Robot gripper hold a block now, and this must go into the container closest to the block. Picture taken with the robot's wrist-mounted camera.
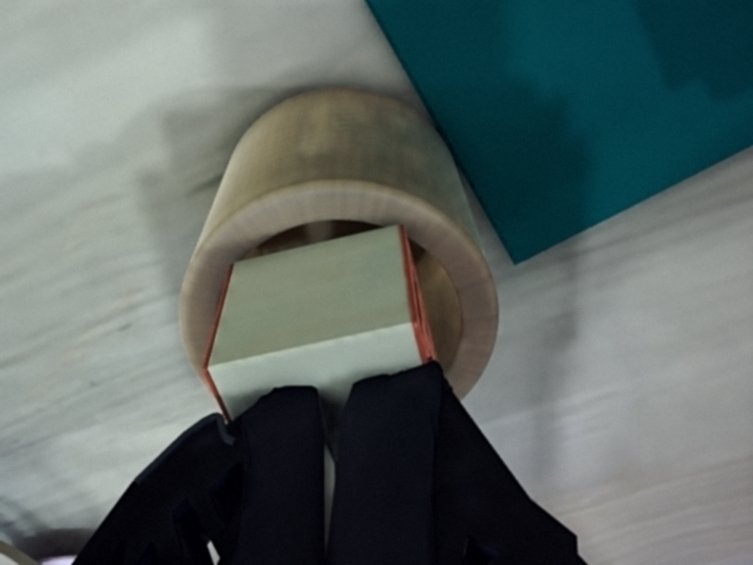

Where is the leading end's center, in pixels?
[338, 311]
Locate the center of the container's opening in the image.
[340, 331]
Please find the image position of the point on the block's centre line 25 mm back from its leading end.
[336, 405]
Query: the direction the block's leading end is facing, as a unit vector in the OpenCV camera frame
[-0.03, -0.53, 0.85]
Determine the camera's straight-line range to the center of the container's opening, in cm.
13.5 cm
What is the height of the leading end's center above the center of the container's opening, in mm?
1 mm
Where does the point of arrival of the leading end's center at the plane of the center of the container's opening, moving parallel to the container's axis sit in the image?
[338, 308]
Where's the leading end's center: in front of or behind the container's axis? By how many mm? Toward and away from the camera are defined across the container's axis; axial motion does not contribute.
in front, 5 mm
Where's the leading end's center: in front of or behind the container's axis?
in front
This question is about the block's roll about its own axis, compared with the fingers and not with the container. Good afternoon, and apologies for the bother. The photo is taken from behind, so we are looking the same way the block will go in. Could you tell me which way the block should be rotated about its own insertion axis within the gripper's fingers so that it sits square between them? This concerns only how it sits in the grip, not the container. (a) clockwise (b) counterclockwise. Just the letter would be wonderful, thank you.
a
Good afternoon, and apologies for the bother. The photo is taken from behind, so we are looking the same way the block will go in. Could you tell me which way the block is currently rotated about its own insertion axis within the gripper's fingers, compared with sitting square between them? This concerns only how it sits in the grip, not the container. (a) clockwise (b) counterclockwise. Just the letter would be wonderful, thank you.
b
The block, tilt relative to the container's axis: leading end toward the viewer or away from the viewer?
toward
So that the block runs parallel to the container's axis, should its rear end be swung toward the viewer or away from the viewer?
toward
